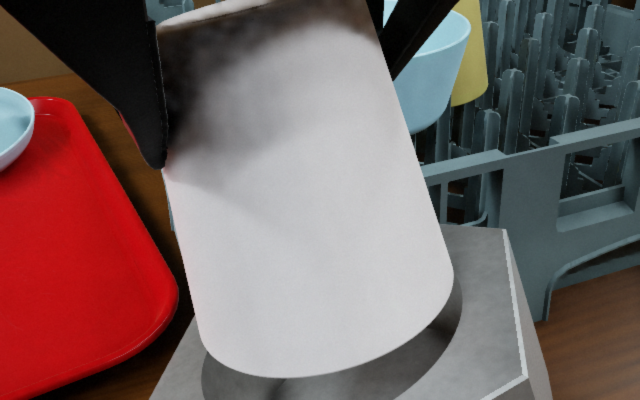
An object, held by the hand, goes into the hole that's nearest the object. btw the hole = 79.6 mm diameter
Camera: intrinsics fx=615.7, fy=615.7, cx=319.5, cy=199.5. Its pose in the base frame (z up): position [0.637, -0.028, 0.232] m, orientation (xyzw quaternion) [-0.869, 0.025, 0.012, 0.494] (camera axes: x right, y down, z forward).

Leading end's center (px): [324, 291]
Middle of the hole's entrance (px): [326, 324]
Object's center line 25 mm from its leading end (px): [304, 217]
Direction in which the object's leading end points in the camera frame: [0.23, 0.89, 0.39]
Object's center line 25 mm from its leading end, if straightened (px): [292, 222]
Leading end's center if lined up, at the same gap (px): [319, 308]
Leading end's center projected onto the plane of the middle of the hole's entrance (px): [331, 307]
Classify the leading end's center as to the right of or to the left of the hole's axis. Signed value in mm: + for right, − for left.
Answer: 3.4
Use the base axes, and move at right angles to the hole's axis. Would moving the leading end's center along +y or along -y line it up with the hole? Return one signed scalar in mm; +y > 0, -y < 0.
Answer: -7.3
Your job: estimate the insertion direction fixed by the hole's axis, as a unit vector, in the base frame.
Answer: [0.32, -0.09, -0.94]
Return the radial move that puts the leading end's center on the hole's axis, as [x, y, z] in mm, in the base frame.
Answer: [-1.8, -7.3, 0.1]
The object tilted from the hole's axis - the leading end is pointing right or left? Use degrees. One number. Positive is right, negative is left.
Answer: -8
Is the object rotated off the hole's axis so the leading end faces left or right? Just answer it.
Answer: Left
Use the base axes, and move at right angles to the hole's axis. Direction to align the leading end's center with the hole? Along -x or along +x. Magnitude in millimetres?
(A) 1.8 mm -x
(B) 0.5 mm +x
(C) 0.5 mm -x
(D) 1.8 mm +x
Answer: A
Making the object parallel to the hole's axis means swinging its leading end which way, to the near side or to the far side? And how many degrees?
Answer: 0°
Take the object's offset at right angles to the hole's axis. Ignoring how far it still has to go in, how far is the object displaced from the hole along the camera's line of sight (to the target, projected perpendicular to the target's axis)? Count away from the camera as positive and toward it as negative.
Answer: +6.7 mm
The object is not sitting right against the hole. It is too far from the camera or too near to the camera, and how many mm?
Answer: Too far from the camera, by 6.7 mm.
